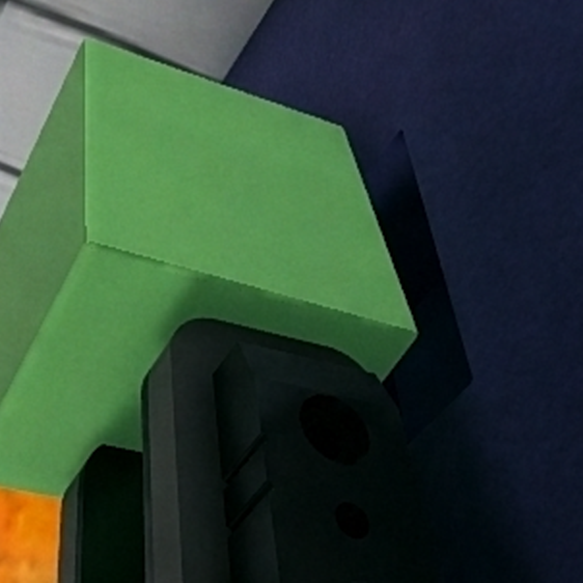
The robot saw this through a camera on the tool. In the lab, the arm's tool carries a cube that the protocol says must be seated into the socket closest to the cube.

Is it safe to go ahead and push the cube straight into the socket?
No. Twist the cube 6° clockwise, as seen from its back end. Then push it straight in.

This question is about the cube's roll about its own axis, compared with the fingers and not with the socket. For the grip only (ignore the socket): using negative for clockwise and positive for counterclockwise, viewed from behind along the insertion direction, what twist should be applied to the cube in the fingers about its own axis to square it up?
-7°

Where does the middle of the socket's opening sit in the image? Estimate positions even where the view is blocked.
[348, 334]

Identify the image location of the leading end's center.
[307, 320]

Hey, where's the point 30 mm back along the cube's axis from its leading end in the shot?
[74, 257]

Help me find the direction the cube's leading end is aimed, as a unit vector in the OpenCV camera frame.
[0.89, 0.30, 0.35]

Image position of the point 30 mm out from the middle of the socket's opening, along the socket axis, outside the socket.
[123, 267]

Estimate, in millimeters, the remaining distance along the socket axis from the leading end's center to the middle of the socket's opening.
6 mm

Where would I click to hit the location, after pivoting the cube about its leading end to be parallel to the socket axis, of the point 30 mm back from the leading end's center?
[75, 251]

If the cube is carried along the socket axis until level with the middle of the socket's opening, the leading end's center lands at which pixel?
[346, 332]

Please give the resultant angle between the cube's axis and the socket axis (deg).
1°

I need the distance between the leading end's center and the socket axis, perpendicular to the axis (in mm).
1 mm
